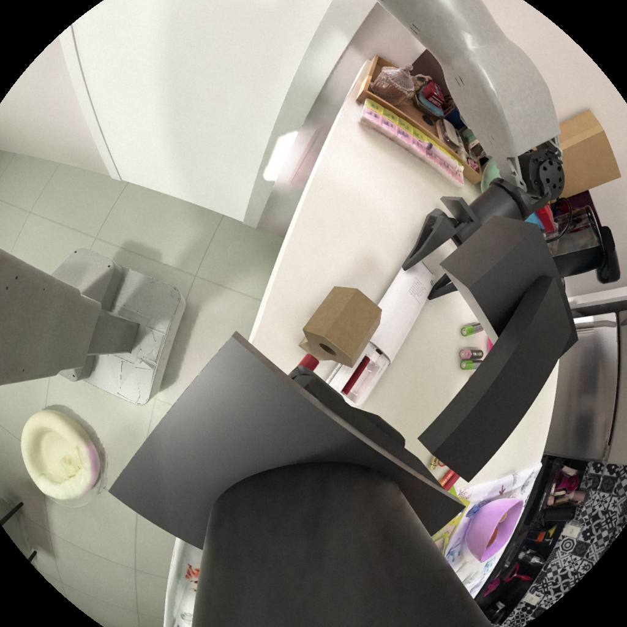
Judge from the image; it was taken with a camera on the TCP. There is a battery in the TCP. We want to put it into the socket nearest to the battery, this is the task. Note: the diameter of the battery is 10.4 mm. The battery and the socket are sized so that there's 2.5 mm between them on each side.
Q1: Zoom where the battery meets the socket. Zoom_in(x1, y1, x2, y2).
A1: zoom_in(270, 290, 370, 390)
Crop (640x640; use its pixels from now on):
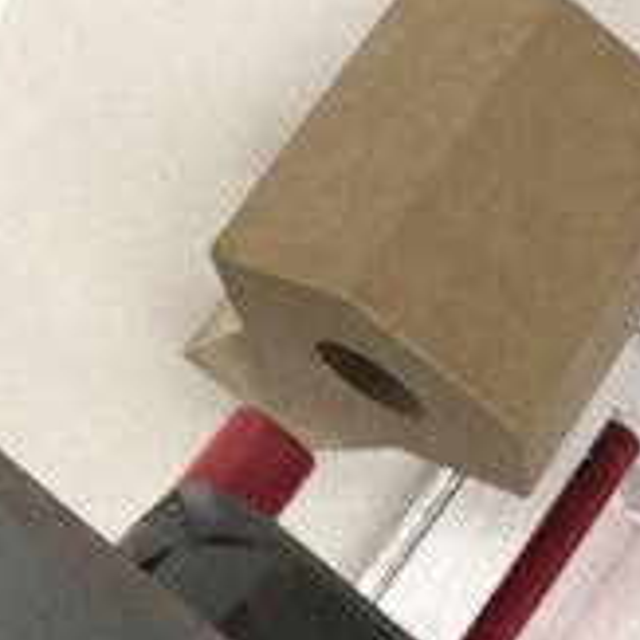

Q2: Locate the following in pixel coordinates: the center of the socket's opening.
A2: (370, 380)

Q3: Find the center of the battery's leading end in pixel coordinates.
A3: (280, 431)

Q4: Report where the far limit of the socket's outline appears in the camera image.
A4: (360, 392)

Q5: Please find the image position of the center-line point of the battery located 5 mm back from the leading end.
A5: (250, 470)

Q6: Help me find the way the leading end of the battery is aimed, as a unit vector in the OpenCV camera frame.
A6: [0.60, -0.74, 0.30]

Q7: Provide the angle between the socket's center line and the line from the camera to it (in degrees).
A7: 76°

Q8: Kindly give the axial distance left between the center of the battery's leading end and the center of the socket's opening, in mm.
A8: 15.5 mm

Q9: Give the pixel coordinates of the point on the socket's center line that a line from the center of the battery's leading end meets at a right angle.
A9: (294, 488)

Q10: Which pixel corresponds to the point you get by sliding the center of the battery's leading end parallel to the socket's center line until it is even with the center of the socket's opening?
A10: (366, 309)

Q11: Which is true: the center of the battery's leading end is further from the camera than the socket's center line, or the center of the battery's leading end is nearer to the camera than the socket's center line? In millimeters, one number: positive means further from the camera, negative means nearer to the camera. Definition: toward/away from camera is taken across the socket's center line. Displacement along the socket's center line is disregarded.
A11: -23.7
